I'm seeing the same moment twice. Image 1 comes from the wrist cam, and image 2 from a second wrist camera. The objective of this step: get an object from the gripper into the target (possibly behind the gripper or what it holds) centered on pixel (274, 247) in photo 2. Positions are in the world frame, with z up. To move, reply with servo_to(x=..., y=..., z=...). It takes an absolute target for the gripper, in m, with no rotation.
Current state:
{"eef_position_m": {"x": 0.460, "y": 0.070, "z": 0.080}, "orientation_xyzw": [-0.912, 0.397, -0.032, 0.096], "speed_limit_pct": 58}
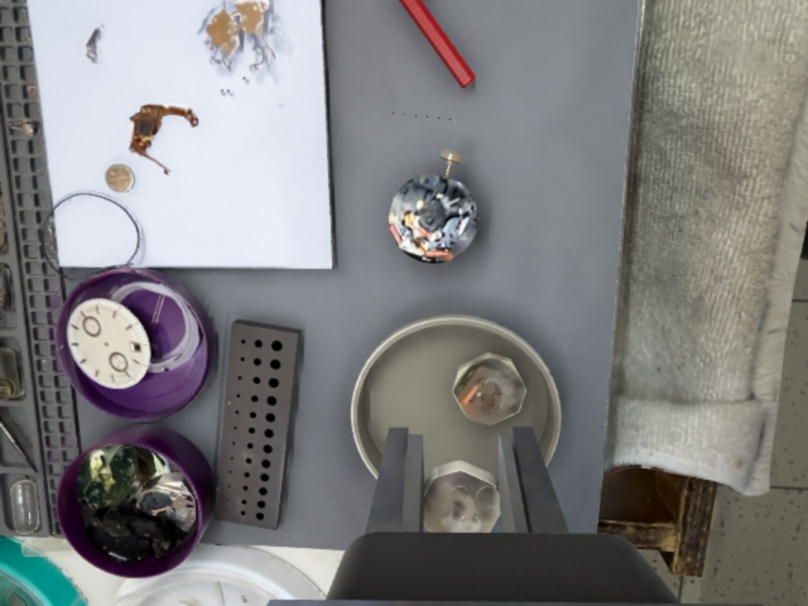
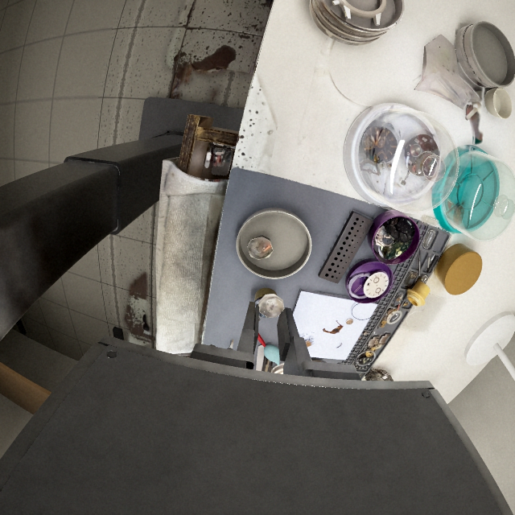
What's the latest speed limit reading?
58%
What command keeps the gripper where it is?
servo_to(x=0.460, y=0.070, z=0.080)
